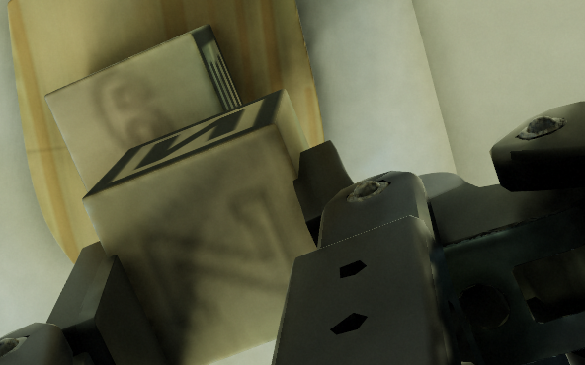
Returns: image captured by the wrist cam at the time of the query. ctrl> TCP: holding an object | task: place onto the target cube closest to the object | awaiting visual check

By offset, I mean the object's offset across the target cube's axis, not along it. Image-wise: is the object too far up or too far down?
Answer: Too far down

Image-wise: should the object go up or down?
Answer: Up

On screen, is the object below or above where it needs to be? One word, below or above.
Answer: below

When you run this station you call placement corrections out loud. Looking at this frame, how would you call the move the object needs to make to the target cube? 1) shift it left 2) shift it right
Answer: 1

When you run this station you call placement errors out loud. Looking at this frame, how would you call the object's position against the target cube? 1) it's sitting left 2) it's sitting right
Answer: 2

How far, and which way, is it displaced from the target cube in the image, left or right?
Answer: 17 mm right

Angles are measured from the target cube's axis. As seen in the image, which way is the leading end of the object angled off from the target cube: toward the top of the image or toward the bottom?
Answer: top

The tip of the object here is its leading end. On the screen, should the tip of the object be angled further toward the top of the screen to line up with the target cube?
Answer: No
